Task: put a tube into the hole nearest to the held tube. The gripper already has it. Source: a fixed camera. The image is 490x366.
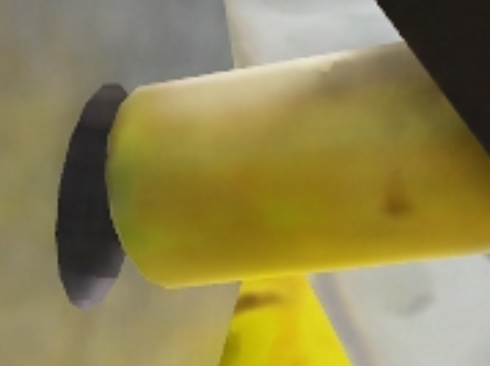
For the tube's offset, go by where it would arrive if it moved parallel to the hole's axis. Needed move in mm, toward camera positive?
1.7 mm
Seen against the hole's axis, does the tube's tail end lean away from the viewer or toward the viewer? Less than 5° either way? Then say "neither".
Toward
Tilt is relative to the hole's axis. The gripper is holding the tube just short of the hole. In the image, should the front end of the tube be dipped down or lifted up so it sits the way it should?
up
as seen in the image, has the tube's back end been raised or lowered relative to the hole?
it's been raised.
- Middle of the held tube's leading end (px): (156,186)
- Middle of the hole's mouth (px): (102,196)
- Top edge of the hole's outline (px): (117,82)
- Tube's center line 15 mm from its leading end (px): (318,163)
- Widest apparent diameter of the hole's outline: 227 px
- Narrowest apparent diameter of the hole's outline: 79 px
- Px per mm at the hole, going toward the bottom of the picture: 11.9
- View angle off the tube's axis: 61°
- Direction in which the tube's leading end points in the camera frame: [-0.93, 0.14, 0.33]
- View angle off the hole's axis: 70°
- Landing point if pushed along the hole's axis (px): (111,181)
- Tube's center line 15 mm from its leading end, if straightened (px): (328,206)
